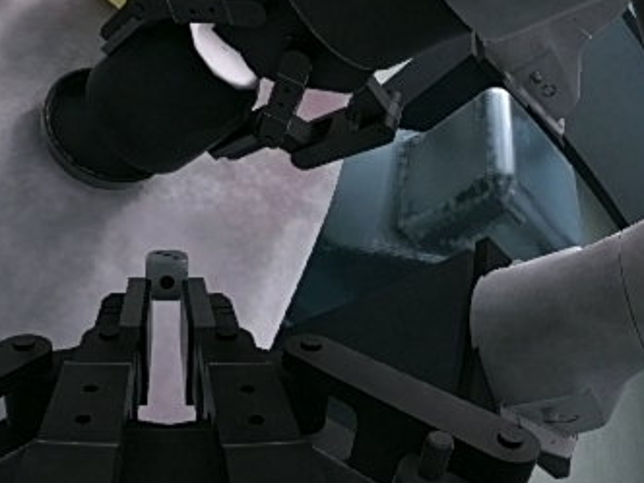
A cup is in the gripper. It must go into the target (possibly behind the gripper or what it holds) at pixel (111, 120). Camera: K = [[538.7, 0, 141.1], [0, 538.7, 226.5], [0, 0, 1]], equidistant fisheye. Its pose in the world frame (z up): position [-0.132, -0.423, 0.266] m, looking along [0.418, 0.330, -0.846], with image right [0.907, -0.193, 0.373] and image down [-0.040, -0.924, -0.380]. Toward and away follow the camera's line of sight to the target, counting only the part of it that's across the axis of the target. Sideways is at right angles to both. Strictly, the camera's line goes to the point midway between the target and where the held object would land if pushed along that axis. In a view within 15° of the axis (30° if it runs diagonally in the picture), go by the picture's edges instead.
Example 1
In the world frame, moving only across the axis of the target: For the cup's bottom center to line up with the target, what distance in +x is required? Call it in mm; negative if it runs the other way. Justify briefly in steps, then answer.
Move right ≈ -12.9 mm, along [0.80, -0.61, 0.00]
Move away from the camera ≈ 2.3 mm, along [0.61, 0.80, 0.00]
x: -12.9 × 0.8 + 2.3 × 0.61 = -8.9 mm
Answer: -8.9
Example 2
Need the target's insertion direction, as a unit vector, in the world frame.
[0.00, 0.00, -1.00]
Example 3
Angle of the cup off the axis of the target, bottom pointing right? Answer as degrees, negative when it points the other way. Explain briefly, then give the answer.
Bottom at [143, 112]
50 mm back along its center line: [202, 66]
If it were straight, that would be at [182, 56]
The difference has a component of 22.9 px right
At about 2.03 px/mm, that's 22.9 / 2.03 = 11.3 mm
Its tail end leans asin(11.3 / 50) = 13° that way, so its bottom points left
Answer: -13
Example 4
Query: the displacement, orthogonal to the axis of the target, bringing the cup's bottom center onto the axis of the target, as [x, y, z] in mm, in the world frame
[-8.8, 9.7, 0.0]
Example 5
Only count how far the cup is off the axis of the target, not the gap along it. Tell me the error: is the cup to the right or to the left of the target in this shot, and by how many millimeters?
To the right, 12.9 millimeters
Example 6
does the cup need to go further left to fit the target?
yes
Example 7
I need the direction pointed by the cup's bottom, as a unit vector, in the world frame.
[-0.23, 0.08, -0.97]
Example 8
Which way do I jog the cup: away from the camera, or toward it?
away
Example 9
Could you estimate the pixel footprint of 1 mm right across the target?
1.7
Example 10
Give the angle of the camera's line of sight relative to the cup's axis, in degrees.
48 degrees
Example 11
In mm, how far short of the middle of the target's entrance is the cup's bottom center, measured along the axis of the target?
25.0 mm
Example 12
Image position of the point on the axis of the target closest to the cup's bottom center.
[126, 97]
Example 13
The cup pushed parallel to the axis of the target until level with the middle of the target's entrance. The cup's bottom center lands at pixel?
[128, 135]
